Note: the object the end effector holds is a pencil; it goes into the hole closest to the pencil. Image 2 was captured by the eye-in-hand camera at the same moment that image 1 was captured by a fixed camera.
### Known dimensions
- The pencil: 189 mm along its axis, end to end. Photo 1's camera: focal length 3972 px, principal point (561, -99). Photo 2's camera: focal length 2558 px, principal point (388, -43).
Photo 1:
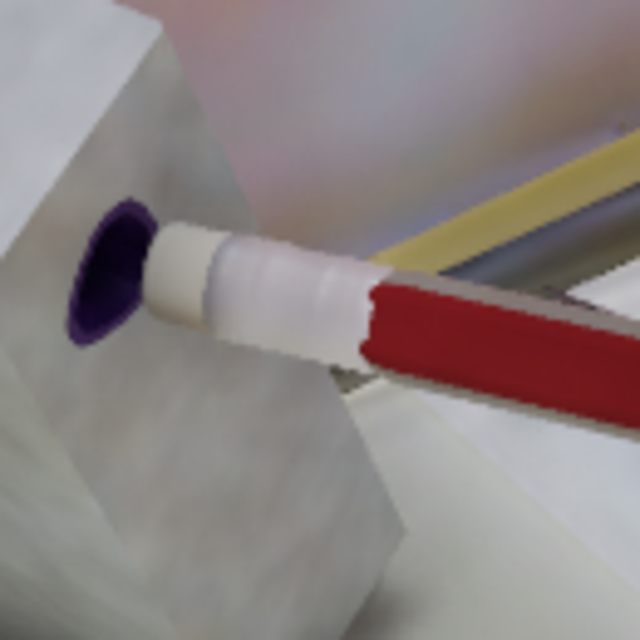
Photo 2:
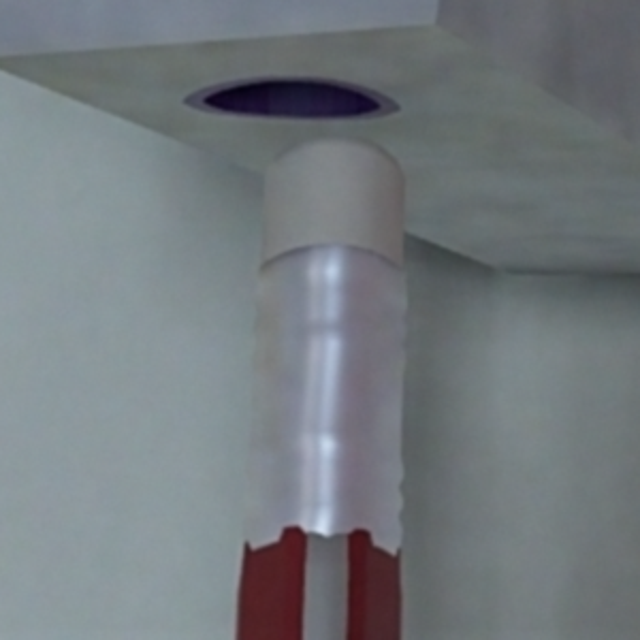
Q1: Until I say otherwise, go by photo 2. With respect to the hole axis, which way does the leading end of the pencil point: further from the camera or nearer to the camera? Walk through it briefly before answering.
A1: If it were straight, the pencil would be seen about 79° from end-on
It's seen about 67° from end-on
Its back end leans 79 - 67 = 12° nearer to the camera, so its leading end points further from the camera
So: further
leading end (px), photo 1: (166, 269)
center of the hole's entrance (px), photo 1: (115, 273)
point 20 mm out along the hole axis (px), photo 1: (359, 380)
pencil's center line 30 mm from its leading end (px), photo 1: (533, 355)
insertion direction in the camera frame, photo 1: [-0.85, -0.31, 0.44]
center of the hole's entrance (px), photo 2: (292, 100)
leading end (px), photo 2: (336, 156)
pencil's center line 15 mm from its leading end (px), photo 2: (325, 462)
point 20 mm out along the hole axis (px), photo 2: (278, 524)
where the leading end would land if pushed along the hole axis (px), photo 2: (337, 101)
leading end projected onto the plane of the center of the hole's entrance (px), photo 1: (134, 256)
